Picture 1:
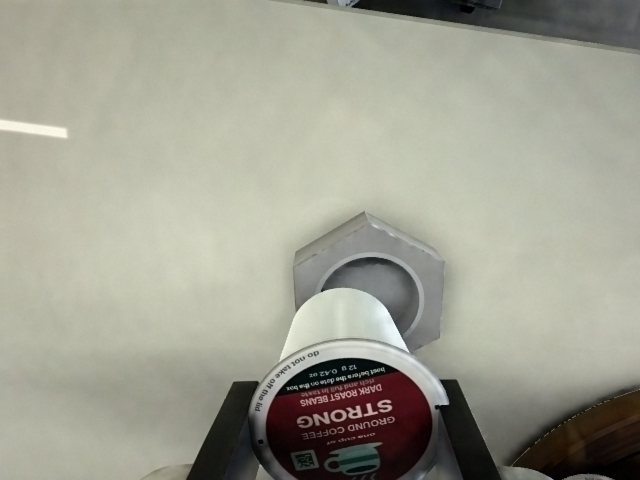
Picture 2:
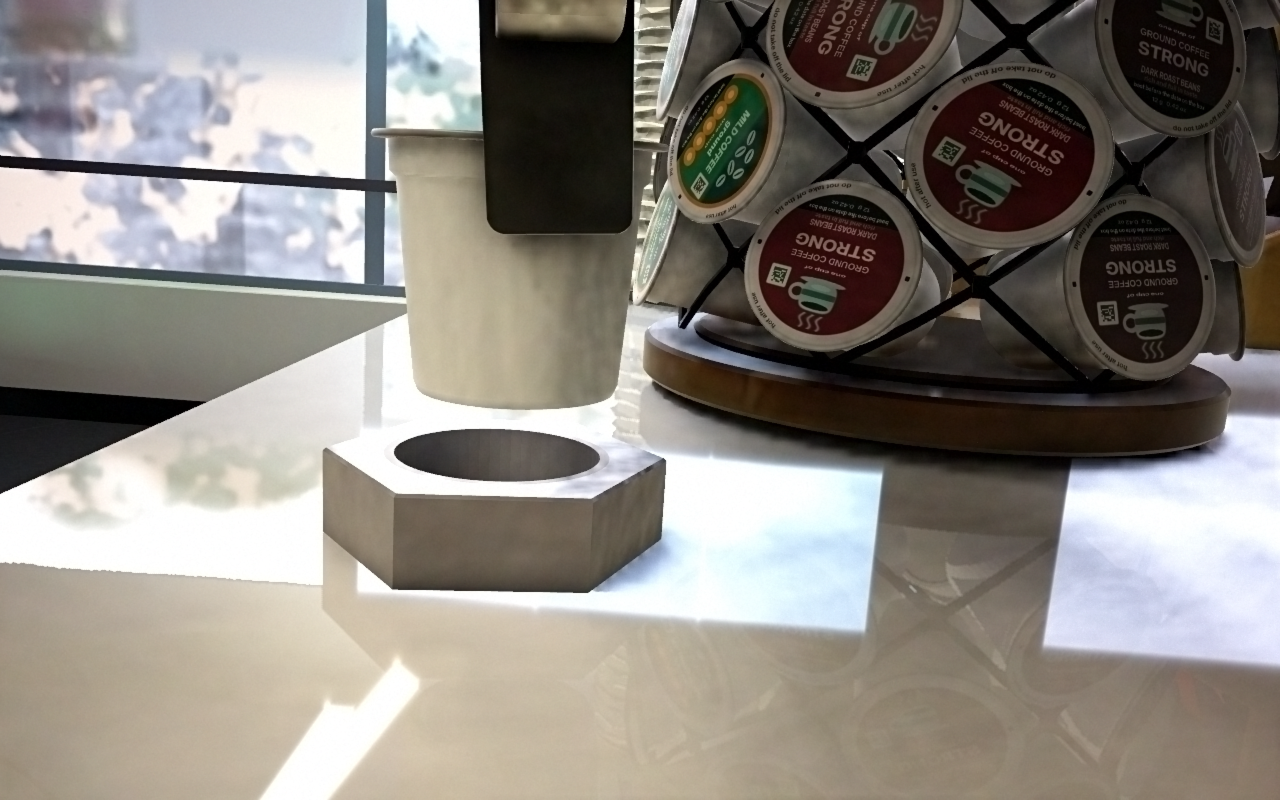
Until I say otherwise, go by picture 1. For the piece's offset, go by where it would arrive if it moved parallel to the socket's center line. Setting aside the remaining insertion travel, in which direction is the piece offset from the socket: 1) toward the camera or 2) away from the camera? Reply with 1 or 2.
2
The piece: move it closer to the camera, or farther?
Closer
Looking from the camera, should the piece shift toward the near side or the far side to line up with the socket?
Near side
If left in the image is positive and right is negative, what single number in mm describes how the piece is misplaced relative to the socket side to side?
+11.5 mm
